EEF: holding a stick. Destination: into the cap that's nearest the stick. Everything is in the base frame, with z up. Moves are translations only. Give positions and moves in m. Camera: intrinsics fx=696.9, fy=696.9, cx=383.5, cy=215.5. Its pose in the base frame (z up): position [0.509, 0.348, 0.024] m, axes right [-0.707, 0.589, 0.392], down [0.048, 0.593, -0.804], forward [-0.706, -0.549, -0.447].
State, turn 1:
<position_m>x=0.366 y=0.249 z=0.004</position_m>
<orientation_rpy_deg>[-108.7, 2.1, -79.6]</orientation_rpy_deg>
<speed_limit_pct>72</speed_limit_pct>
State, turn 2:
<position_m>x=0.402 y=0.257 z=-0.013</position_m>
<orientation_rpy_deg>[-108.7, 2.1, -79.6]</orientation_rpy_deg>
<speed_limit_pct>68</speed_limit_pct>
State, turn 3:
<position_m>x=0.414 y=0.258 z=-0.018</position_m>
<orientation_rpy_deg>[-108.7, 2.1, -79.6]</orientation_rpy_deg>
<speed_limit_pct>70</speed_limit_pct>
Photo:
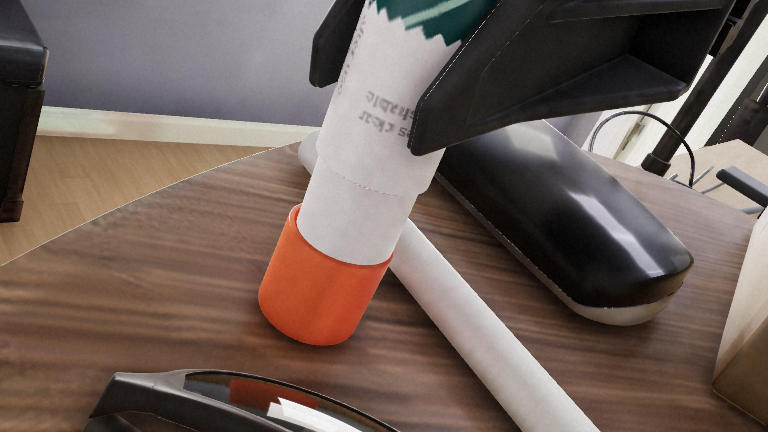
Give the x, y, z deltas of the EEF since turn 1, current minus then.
x=0.048 y=0.009 z=-0.022
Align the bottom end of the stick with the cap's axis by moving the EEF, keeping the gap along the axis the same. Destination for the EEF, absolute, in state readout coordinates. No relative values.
x=0.412 y=0.256 z=-0.018
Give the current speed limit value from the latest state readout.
70%
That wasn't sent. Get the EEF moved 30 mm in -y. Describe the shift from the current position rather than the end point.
x=0.000 y=-0.030 z=0.000
